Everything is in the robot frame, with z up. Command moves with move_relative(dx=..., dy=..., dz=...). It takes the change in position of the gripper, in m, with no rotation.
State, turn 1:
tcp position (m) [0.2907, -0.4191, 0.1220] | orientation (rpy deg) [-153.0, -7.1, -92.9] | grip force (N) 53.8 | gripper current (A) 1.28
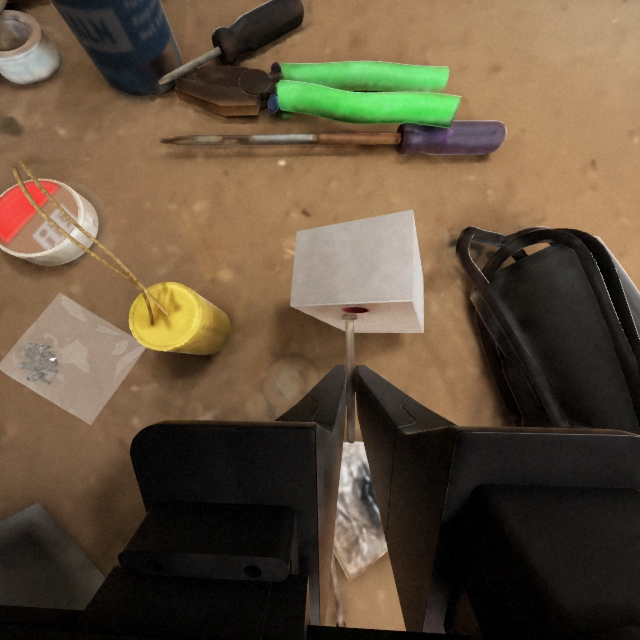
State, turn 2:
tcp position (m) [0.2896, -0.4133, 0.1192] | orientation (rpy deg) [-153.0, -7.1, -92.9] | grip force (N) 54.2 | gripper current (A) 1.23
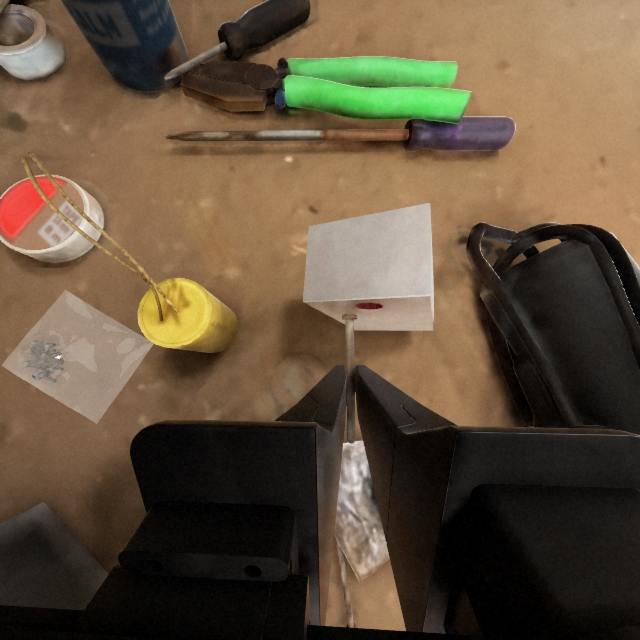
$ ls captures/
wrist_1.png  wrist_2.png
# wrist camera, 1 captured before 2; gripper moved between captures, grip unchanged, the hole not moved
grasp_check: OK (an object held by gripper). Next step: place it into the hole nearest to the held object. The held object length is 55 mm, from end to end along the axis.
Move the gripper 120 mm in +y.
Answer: move_relative(dx=0.0000, dy=0.1200, dz=0.0000)

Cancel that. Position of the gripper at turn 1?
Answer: [0.2907, -0.4191, 0.1220]
